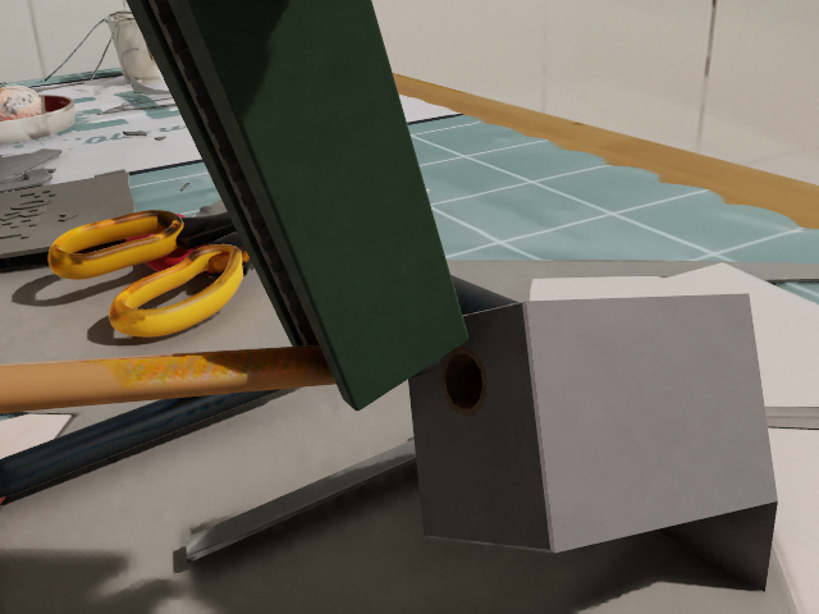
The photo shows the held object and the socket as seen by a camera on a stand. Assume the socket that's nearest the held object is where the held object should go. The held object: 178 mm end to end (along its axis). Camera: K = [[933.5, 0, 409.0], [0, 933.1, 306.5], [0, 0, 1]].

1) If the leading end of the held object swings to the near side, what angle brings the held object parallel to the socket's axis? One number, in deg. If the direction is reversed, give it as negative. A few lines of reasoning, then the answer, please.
If it were straight, the held object would be seen about 56° from end-on
It's seen about 56° from end-on
Its back end leans 56 - 56 = 0°
Answer: 0
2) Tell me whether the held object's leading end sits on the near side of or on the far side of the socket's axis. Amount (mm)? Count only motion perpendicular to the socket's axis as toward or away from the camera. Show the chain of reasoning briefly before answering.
Leading end at x=431, y=356, socket at x=463, y=381
Gap along the axis ≈ 6.5 mm
Pushed straight in, it lands at x=460, y=354
Its miss has a component of 1.1 px to the far side
Scale that way ≈ 3.19 px/mm
Offset = 1.1 / 3.19 = 0.3 mm
Answer: far side, 0.3 mm
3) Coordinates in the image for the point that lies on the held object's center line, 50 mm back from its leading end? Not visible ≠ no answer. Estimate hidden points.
x=161, y=374
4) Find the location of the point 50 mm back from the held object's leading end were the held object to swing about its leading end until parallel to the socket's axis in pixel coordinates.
x=162, y=376
